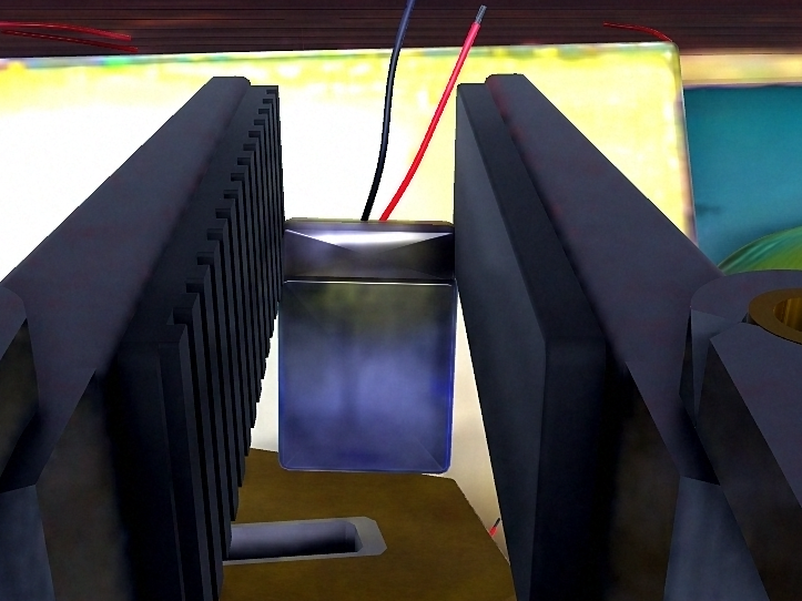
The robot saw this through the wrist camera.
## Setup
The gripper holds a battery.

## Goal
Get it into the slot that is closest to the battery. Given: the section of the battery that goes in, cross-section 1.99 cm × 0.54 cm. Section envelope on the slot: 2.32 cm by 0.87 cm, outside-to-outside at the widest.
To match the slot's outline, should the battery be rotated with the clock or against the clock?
against
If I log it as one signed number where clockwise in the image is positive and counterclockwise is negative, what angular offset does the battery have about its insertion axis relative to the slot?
11°
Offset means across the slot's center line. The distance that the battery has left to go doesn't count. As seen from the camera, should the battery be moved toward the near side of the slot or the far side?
far
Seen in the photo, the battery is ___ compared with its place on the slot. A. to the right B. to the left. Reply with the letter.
A
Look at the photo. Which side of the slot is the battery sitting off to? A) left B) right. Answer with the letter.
B
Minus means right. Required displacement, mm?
12 mm
